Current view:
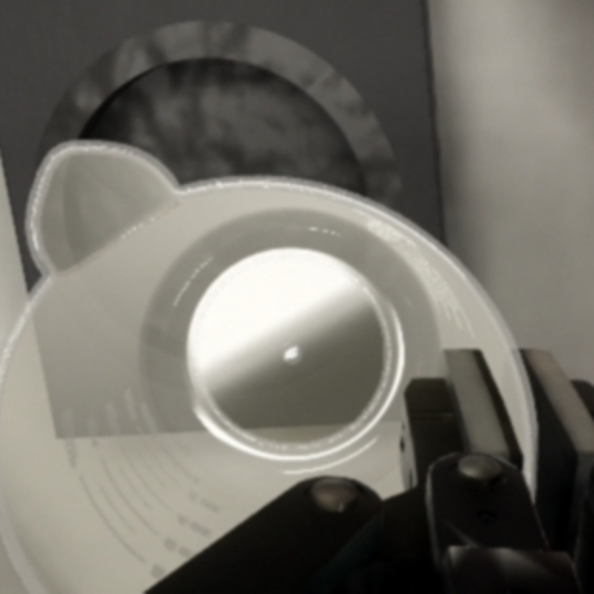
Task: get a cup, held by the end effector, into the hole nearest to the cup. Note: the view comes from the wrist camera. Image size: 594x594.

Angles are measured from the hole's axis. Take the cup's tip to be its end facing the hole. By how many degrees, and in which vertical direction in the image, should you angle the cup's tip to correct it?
10° up
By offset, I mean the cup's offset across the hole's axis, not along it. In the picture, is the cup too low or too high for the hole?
It's too low in the picture.
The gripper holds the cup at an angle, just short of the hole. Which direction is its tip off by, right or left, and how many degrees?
Left, 5 degrees
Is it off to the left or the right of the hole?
right
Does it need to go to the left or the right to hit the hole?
left
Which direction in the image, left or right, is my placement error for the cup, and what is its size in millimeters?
Right, 19.6 mm
